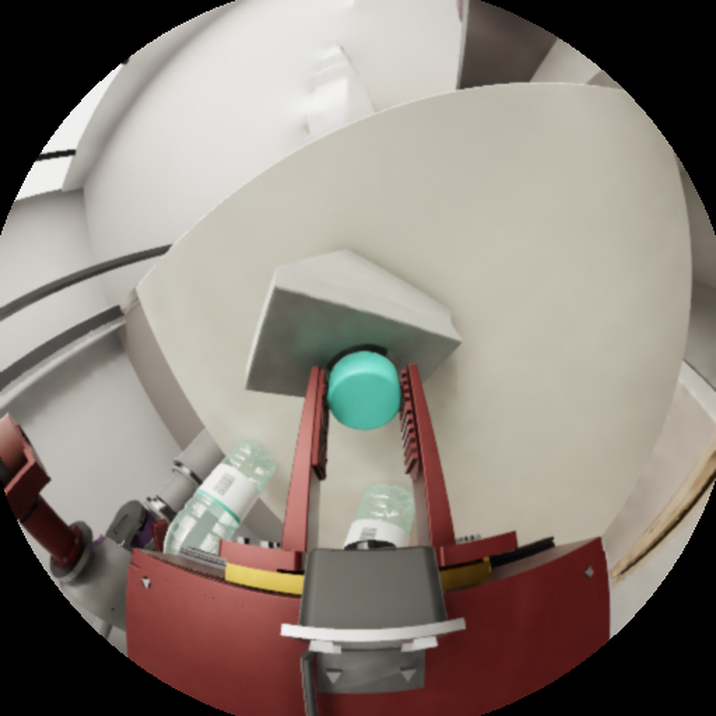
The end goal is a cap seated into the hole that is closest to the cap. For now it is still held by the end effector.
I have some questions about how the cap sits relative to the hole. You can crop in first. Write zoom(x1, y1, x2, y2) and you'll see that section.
zoom(300, 300, 440, 440)
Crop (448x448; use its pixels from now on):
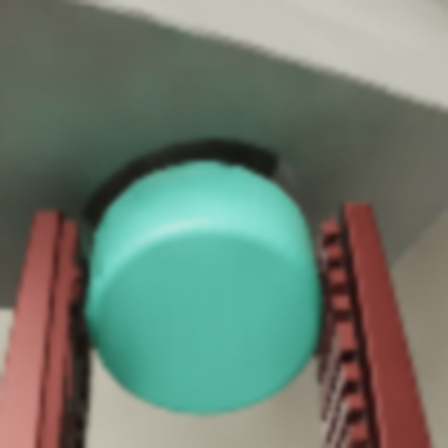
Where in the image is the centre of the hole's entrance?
(190, 220)
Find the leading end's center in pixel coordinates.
(202, 264)
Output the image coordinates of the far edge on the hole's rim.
(207, 280)
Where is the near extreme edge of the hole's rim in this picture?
(168, 146)
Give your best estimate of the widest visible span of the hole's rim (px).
225
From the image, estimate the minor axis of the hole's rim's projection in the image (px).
139
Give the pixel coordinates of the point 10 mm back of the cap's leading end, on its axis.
(204, 300)
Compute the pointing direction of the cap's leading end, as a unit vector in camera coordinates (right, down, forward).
[-0.01, -0.42, 0.91]
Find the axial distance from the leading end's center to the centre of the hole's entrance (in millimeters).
9.1
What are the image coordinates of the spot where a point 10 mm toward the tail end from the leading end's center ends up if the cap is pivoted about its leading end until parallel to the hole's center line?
(218, 318)
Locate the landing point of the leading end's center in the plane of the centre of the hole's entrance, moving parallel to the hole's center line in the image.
(189, 218)
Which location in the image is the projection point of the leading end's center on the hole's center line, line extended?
(203, 265)
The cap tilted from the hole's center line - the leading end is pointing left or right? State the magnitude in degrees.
6.6° right
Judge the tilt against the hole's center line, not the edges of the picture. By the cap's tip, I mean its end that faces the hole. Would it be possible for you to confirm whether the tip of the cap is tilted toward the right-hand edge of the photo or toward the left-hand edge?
It is tilted toward the right-hand edge.
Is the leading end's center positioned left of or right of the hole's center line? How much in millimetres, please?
0.0 mm
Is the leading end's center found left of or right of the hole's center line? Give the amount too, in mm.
0.0 mm
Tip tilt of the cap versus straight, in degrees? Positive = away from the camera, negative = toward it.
+25.2°
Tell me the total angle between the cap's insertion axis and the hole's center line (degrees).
26.0
